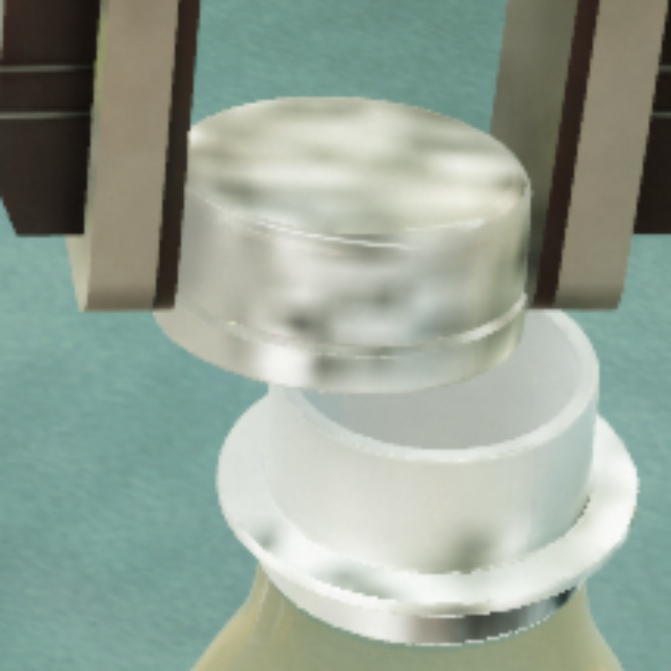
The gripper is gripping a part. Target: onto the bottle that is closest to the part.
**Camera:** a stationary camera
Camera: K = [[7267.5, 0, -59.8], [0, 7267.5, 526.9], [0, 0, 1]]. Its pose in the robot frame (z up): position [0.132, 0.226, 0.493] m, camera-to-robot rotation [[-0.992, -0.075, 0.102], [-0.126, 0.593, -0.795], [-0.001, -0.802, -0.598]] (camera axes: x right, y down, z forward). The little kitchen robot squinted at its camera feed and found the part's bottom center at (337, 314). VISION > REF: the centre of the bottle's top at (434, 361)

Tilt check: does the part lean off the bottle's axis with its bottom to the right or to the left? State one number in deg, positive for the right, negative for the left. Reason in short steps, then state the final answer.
Bottom at (337, 314)
10 mm back along its center line: (347, 192)
If it were straight, that would be at (341, 204)
The difference has a component of 5.2 px to the right
At about 13.51 px/mm, that's 5.2 / 13.51 = 0.4 mm
Its tail end leans asin(0.4 / 10) = 2° that way, so its bottom points to the left
So: -2
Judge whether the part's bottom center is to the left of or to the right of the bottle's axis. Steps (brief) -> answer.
Bottom at (337, 314), bottle at (434, 361)
Gap along the axis ≈ 4.8 mm
Pushed straight on, it lands at (335, 367)
Its miss has a component of 99.1 px to the left
Scale that way ≈ 13.31 px/mm
Offset = 99.1 / 13.31 = 7.4 mm
So: left
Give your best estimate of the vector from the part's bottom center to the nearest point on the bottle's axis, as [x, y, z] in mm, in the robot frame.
[-7.4, -1.7, 0.0]
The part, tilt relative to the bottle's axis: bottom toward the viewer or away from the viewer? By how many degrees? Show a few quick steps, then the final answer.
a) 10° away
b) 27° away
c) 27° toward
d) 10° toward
If it were straight, the part would be seen about 55° from end-on
It's seen about 65° from end-on
Its tail end leans 65 - 55 = 10° away from the viewer, so its bottom points toward the viewer
So: d
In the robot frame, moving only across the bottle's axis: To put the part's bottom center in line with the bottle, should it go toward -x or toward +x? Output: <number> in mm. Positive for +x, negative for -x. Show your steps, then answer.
Move to the right ≈ 7.4 mm, along [-1.00, -0.05, 0.00]
Move away from the viewer ≈ 1.3 mm, along [0.05, -1.00, 0.00]
x: 7.4 × -1.0 + 1.3 × 0.05 = -7.3 mm
So: -7.3
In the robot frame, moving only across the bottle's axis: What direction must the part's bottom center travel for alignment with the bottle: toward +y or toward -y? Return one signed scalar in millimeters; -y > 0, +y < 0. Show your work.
Move to the right ≈ 7.4 mm, along [-1.00, -0.05, 0.00]
Move away from the viewer ≈ 1.3 mm, along [0.05, -1.00, 0.00]
y: 7.4 × -0.05 + 1.3 × -1.0 = -1.7 mm
So: 1.7
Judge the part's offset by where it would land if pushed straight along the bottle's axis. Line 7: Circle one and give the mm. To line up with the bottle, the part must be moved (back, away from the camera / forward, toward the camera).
Back, away from the camera, 1.3 mm
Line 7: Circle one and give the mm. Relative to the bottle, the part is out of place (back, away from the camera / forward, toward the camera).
Forward, toward the camera, 1.3 mm
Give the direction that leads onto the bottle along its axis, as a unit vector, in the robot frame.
[0.00, 0.00, -1.00]
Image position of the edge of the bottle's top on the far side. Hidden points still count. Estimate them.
(437, 267)
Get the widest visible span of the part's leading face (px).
375 px
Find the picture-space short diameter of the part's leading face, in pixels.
156 px
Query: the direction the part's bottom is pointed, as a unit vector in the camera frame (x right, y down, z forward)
[-0.05, 0.89, 0.45]
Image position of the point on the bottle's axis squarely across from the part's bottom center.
(437, 308)
